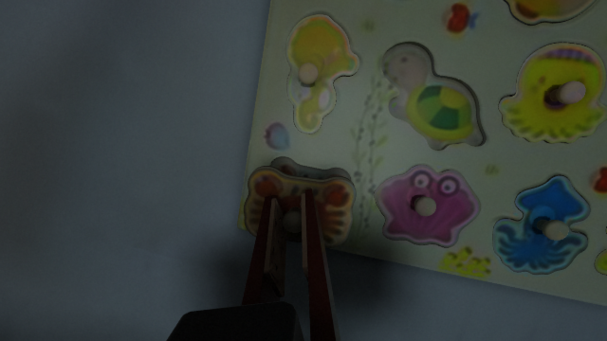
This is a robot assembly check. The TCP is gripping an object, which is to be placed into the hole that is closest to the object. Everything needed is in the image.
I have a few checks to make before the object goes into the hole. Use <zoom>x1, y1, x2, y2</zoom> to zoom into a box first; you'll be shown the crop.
<zoom>200, 120, 400, 320</zoom>
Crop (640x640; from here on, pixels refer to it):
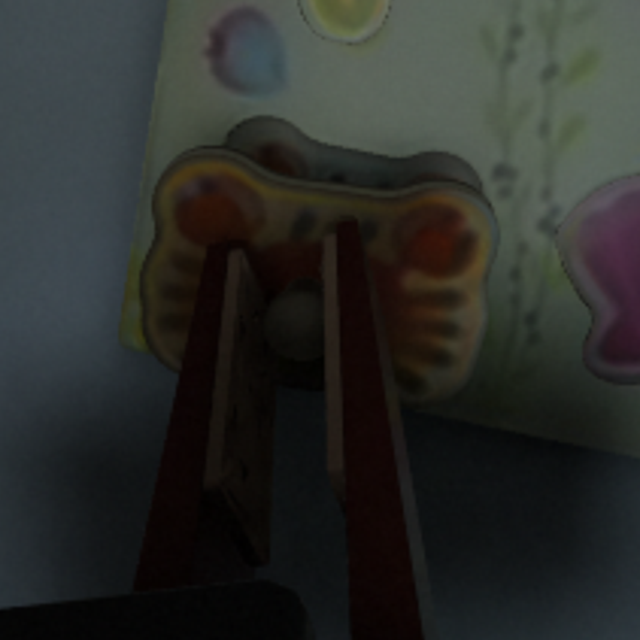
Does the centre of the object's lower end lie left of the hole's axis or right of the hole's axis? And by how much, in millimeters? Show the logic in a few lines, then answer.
Leading end at (317, 277), hole at (338, 236)
Gap along the axis ≈ 31.0 mm
Pushed straight in, it lands at (333, 236)
Its miss has a component of 4.8 px left
Scale that way ≈ 4.69 px/mm
Offset = 4.8 / 4.69 = 1.0 mm
Final answer: Left, 1.0 mm
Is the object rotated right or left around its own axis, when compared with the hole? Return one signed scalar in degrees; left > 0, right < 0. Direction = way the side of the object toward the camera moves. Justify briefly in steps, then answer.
Across its leading end, its midline runs from (145, 251) to (487, 302)
Matched to the hole, that would run from (146, 244) to (485, 309)
So it's rolled about 3° left
Final answer: 3
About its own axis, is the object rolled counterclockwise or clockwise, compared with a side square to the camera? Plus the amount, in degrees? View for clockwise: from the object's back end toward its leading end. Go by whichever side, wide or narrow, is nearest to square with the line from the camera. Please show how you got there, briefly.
Across its leading end, its midline runs from (145, 251) to (487, 302)
Square to the camera, that would run from (145, 260) to (489, 294)
So it's rolled about 3° clockwise
Final answer: Clockwise, 3 deg
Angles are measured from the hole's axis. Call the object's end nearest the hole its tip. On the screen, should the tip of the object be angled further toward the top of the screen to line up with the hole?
No
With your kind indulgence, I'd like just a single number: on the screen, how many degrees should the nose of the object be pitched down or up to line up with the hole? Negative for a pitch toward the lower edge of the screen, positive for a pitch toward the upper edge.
-16°
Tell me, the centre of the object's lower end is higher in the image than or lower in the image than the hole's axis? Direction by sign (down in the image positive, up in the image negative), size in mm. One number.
0.2
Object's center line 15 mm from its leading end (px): (312, 328)
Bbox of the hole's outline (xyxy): [197, 116, 482, 354]
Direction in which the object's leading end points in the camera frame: [0.04, -0.39, 0.92]
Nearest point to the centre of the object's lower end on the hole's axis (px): (323, 276)
